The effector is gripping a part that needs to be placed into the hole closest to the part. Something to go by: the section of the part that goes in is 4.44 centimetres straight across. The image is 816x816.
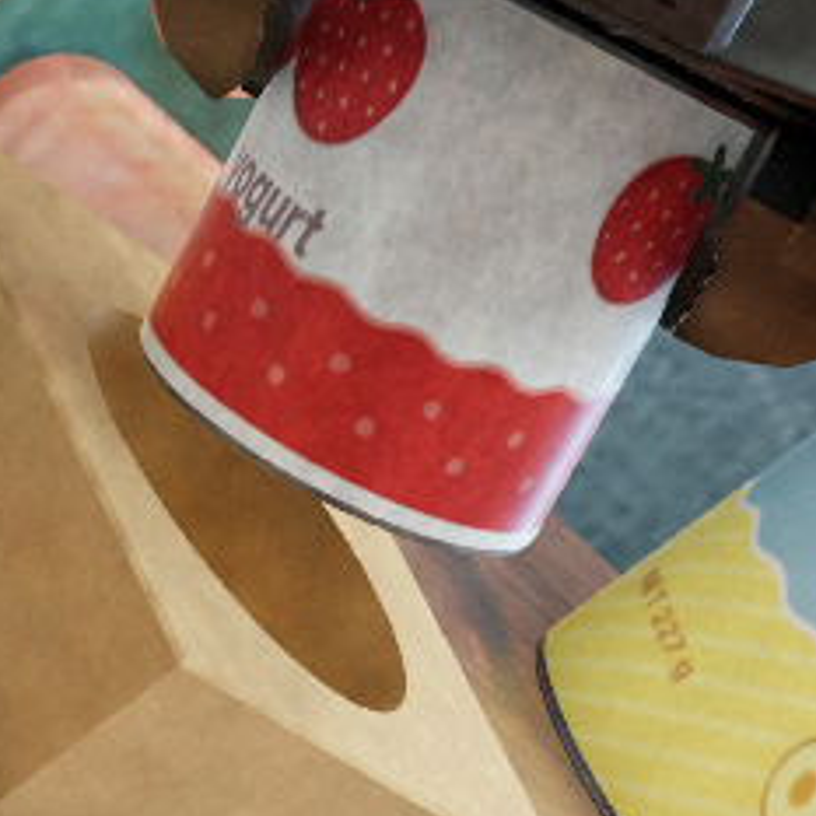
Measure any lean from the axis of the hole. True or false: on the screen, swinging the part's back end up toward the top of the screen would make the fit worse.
True
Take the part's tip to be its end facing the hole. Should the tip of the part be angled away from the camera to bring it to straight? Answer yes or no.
no
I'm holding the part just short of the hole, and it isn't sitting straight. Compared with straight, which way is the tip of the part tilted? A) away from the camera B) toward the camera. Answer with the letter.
A
